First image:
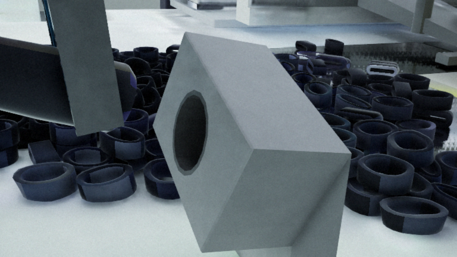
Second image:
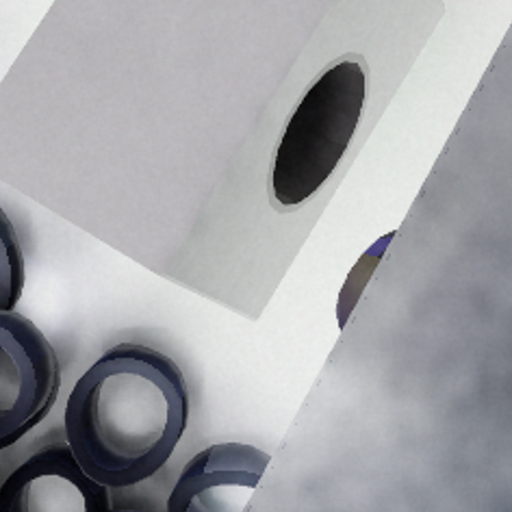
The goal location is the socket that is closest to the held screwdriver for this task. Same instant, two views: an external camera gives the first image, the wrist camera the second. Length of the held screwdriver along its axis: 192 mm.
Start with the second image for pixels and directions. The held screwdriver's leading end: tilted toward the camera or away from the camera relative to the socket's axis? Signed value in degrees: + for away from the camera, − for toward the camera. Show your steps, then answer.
If it were straight, the held screwdriver would be seen about 76° from end-on
It's seen about 69° from end-on
Its rear end leans 76 - 69 = 7° toward the camera, so its leading end points away from the camera
=> 7

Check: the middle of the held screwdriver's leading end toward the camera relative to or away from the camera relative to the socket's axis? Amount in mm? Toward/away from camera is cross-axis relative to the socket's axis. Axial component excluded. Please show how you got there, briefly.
The second image: leading end at (371, 278), socket at (320, 134)
The first image: leading end at (127, 99), socket at (189, 133)
Let g be the gap along the axis, d the offset away from the second image's camera, and s the offset downward in the second image
s ≈ 17.5 mm
In the second image it looks 19.0 mm out along the axis: 0.94 g + 0.35 d - 0.02 s = 19.0
In the first image it looks -11.8 mm across the axis (down is positive): 0.85 d - 0.52 s = -11.8
Solving: g = 21.8 mm, d = -3.2 mm
=> 3.2 mm toward

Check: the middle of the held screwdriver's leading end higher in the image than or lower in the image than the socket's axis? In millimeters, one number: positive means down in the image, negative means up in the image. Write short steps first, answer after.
Leading end at (371, 278), socket at (320, 134)
Gap along the axis ≈ 21.8 mm
Pushed straight in, it lands at (266, 218)
Its miss has a component of 98.8 px down in the image
Scale that way ≈ 5.65 px/mm
Offset = 98.8 / 5.65 = 17.5 mm
=> 17.5

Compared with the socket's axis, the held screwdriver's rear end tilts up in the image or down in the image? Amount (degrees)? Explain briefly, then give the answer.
Leading end at (371, 278)
10 mm back along its center line: (418, 307)
If it were straight, that would be at (421, 306)
The difference has a component of 1.9 px down in the image
At about 5.96 px/mm, that's 1.9 / 5.96 = 0.3 mm
Its rear end leans asin(0.3 / 10) = 2° that way, so its leading end points up in the image
=> 2° down
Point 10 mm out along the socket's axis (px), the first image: (165, 131)
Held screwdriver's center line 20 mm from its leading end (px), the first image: (77, 88)
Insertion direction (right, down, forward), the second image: [-0.85, -0.47, 0.24]
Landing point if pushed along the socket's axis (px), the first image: (177, 104)
